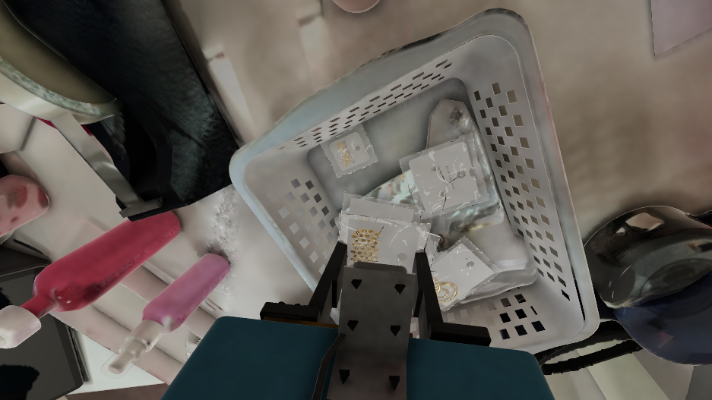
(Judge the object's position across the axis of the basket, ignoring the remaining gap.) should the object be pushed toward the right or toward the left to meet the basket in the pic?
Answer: toward the right

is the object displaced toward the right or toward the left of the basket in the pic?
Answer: toward the left

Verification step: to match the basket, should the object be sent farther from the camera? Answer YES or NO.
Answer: YES

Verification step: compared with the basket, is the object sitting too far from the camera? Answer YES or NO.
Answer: NO
